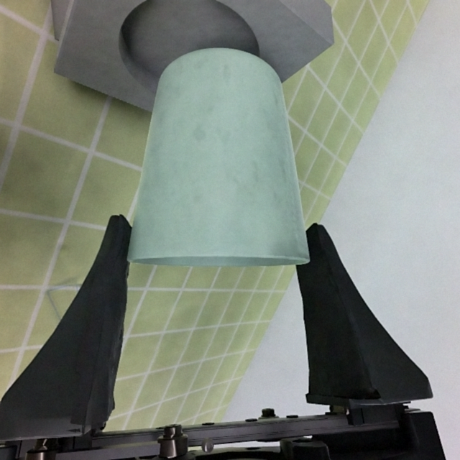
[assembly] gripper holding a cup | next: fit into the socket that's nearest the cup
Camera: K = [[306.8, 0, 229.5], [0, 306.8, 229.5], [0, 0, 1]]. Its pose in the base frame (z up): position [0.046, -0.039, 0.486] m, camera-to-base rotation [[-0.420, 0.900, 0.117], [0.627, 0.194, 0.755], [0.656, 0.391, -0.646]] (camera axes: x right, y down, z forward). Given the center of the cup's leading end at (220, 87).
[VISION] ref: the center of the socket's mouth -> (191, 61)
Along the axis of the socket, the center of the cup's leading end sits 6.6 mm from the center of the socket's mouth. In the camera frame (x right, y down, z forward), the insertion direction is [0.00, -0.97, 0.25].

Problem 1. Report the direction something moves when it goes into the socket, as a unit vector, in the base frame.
[-0.84, 0.00, -0.53]
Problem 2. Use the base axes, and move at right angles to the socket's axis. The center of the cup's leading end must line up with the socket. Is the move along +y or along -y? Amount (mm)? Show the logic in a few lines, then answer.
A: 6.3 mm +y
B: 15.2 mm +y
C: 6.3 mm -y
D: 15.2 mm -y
Move right ≈ -13.7 mm, along [-0.38, 0.70, 0.60]
Move farther from the camera ≈ -7.8 mm, along [0.37, 0.72, -0.59]
y: -13.7 × 0.7 + -7.8 × 0.72 = -15.2 mm
Answer: D
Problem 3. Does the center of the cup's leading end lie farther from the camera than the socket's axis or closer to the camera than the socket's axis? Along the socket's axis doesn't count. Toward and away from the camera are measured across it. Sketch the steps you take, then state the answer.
Leading end at (220, 87), socket at (191, 61)
Gap along the axis ≈ 6.6 mm
Pushed straight in, it lands at (220, 75)
Its miss has a component of 12.6 px farther from the camera
Scale that way ≈ 1.62 px/mm
Offset = 12.6 / 1.62 = 7.8 mm
Answer: farther
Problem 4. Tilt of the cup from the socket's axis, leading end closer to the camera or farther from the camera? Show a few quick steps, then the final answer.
Leading end at (220, 87)
50 mm back along its center line: (219, 189)
If it were straight, that would be at (218, 186)
The difference has a component of 3.8 px farther from the camera
At about 0.87 px/mm, that's 3.8 / 0.87 = 4.4 mm
Its back end leans asin(4.4 / 50) = 5° that way, so its leading end points closer to the camera
Answer: closer
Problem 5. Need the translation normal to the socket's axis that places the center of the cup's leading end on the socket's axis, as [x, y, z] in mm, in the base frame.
[2.3, -15.2, -3.7]
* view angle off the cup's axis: 56 degrees
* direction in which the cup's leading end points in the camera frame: [0.00, -0.99, 0.16]
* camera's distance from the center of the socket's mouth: 15.8 cm
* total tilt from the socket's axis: 5 degrees
